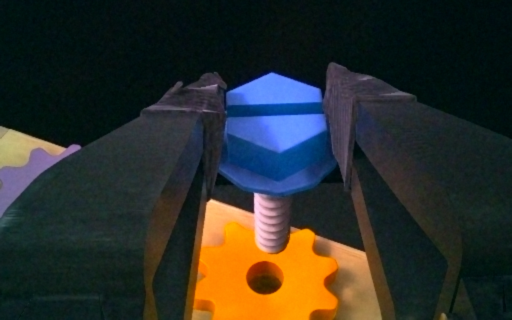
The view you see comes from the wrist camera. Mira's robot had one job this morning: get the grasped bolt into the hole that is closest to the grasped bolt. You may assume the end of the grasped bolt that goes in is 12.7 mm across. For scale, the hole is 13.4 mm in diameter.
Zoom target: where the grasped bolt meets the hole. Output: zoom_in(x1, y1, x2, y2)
zoom_in(140, 110, 350, 320)
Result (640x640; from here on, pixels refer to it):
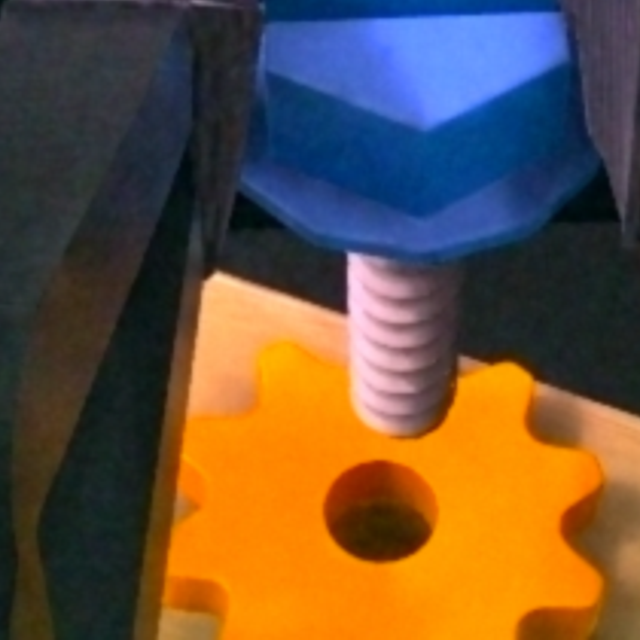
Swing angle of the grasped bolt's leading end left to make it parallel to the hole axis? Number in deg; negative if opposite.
1
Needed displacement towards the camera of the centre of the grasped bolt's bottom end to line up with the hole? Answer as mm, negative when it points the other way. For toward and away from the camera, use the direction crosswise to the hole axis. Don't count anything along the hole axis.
-3.3
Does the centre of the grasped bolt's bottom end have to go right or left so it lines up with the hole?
Left
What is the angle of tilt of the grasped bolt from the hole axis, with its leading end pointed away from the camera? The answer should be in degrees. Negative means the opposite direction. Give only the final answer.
0
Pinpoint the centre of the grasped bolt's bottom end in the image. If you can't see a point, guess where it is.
[403, 394]
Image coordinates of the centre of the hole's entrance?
[381, 509]
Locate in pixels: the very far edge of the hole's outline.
[383, 459]
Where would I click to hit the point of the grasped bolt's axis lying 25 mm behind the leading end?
[406, 251]
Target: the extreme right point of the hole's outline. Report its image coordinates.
[438, 512]
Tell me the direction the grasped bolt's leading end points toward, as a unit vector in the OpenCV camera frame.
[0.01, 0.64, 0.77]
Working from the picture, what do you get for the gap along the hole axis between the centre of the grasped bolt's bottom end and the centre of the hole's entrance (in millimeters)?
30.5
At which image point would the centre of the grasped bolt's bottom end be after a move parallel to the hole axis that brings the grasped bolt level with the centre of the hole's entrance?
[396, 535]
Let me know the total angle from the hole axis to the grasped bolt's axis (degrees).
1
